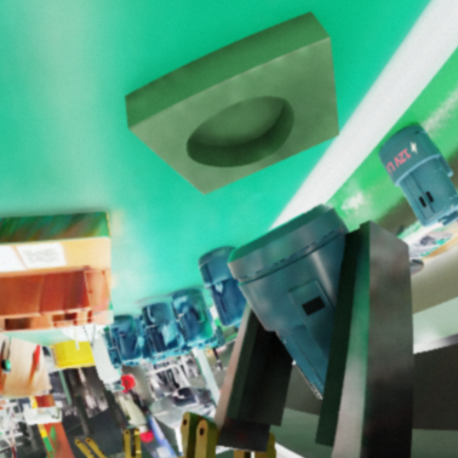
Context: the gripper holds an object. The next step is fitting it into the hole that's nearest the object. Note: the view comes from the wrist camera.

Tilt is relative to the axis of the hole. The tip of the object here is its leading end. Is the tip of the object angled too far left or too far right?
Too far left
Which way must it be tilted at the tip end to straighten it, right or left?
right
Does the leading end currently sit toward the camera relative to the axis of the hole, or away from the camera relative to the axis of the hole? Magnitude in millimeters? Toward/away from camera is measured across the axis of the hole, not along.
2.8 mm away
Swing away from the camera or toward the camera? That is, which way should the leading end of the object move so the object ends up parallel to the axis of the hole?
Away
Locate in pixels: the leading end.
(277, 226)
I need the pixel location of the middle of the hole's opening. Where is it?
(244, 136)
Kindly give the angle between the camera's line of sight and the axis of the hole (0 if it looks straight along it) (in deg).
57
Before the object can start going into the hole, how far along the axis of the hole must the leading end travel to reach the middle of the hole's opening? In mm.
40.6 mm
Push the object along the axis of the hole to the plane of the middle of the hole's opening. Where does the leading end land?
(243, 140)
